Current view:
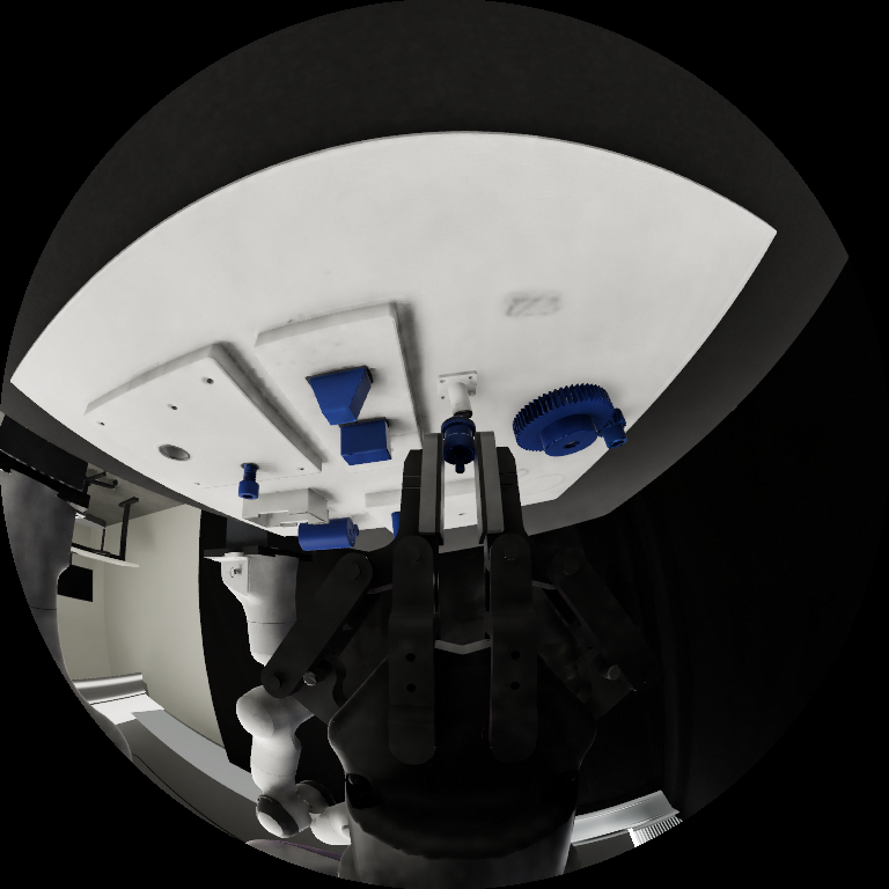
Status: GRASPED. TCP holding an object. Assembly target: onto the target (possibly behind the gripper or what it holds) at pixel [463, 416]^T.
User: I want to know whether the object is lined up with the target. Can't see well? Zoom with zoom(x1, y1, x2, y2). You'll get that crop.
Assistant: zoom(380, 400, 500, 520)
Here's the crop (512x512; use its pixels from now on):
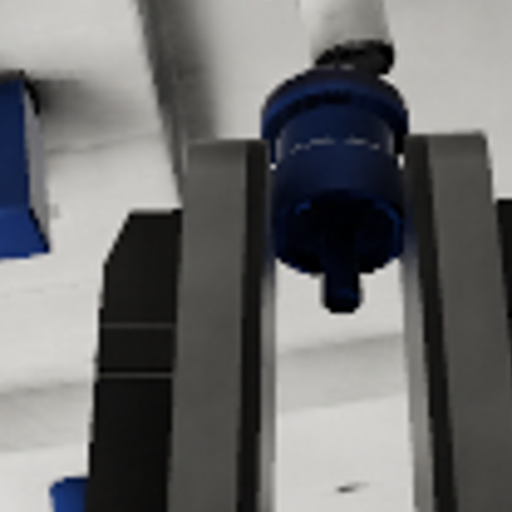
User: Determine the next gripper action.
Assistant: Tilt the object's tail end 6° to the right and 14° away from the viewer, pivoting on its leading end. Shift the object 3.0 mm to the right. Then guide it straight on.
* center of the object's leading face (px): (333, 114)
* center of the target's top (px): (355, 68)
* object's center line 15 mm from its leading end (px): (339, 240)
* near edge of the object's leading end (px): (324, 63)
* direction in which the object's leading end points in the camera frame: [-0.01, -0.78, 0.62]
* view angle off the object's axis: 48°
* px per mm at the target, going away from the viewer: 5.1
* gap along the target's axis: 4.5 mm
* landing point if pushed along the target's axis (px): (326, 75)
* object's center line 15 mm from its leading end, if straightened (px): (360, 257)
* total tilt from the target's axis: 15°
